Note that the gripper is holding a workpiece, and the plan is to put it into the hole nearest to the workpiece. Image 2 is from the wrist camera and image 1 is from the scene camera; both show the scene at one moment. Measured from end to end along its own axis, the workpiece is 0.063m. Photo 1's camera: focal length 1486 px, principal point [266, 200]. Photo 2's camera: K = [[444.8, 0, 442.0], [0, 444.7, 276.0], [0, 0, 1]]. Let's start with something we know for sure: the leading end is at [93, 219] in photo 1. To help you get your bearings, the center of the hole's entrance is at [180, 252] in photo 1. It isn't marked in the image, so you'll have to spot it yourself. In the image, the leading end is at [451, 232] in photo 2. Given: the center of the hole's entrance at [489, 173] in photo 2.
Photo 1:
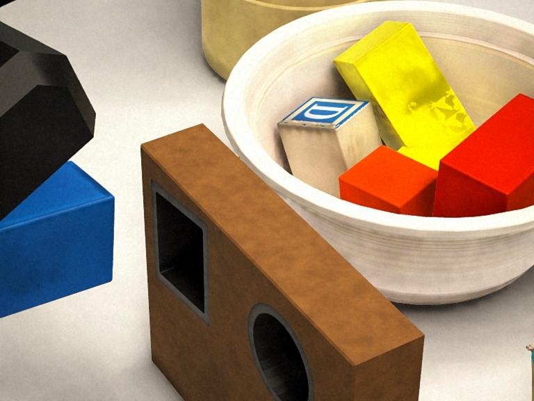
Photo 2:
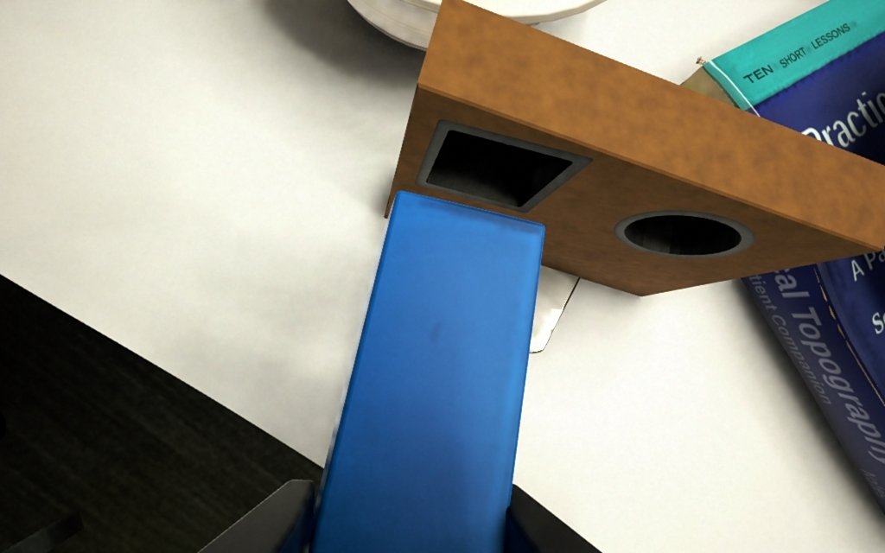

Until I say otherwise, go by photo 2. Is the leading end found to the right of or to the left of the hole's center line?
Left
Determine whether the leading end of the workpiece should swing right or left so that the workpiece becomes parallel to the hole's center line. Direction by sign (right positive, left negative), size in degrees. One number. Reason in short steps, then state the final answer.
Leading end at [451, 232]
50 mm back along its center line: [402, 471]
If it were straight, that would be at [391, 465]
The difference has a component of 12.5 px right
At about 5.14 px/mm, that's 12.5 / 5.14 = 2.4 mm
Its back end leans asin(2.4 / 50) = 3° that way, so its leading end points left
Final answer: 3
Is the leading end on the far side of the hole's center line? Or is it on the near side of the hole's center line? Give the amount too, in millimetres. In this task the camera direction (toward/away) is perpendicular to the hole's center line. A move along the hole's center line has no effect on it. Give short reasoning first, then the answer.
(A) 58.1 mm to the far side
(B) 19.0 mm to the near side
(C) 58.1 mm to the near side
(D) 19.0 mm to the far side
Photo 2: leading end at [451, 232], hole at [489, 173]
Photo 1: leading end at [93, 219], hole at [180, 252]
Let g be the gap along the axis, d the offset away from photo 2's camera, and s the offset to the right in photo 2
s ≈ -5.7 mm
In photo 2 it looks 14.3 mm out along the axis: 0.9 g + 0.44 d + 0.01 s = 14.3
In photo 1 it looks -19.0 mm across the axis (down is positive): 0.84 d + 0.54 s = -19.0
Solving: g = 25.2 mm, d = -19.0 mm
Final answer: B
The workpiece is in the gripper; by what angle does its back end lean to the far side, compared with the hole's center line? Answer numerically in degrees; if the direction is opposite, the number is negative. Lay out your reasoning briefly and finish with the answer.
If it were straight, the workpiece would be seen about 72° from end-on
It's seen about 67° from end-on
Its back end leans 72 - 67 = 5° to the near side, so its leading end points to the far side
Final answer: -5
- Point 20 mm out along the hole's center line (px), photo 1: [125, 272]
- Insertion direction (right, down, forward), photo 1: [0.85, -0.32, 0.43]
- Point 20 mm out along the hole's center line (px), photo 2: [473, 241]
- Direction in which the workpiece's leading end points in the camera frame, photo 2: [0.19, -0.94, 0.29]
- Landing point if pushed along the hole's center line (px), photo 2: [476, 132]
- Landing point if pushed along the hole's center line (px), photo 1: [164, 194]
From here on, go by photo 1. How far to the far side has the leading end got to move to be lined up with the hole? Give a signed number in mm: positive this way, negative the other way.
4.9
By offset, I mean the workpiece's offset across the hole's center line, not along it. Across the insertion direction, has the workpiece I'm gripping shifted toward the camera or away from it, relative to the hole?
It has shifted toward the camera.
